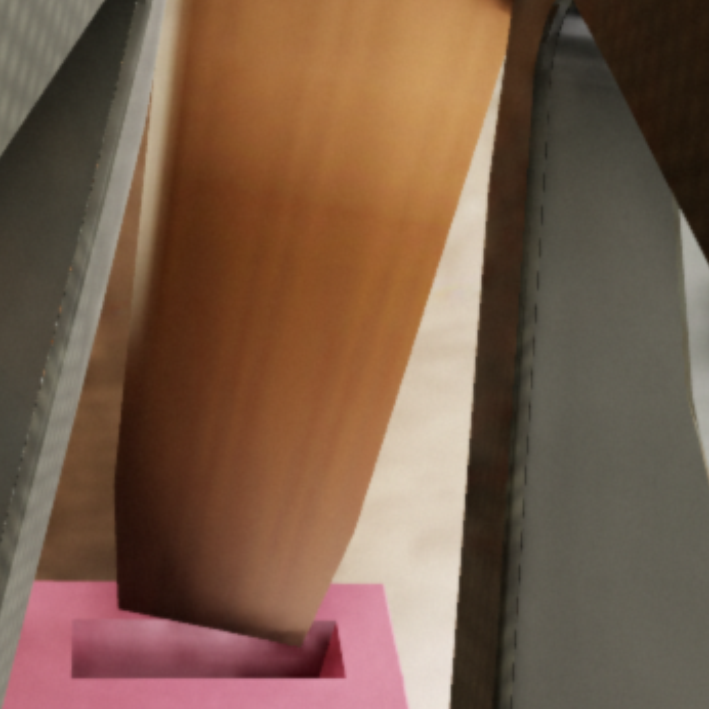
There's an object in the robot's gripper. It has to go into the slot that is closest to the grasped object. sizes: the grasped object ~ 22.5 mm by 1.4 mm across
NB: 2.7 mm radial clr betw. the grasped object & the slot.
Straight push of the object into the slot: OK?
Not yet. Twist the object 13° anticlockwise, as seen from its back end. Then guide it straight in.
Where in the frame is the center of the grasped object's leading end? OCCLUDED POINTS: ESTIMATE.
(210, 622)
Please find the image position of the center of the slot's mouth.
(208, 648)
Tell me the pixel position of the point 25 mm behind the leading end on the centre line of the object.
(241, 468)
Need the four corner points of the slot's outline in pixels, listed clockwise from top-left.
(72, 619), (336, 620), (346, 678), (71, 678)
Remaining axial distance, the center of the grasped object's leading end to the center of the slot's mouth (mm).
2.1 mm
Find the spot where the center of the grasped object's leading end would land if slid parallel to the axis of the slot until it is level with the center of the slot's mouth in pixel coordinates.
(208, 633)
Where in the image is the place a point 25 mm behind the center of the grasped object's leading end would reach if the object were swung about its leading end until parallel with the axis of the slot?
(240, 462)
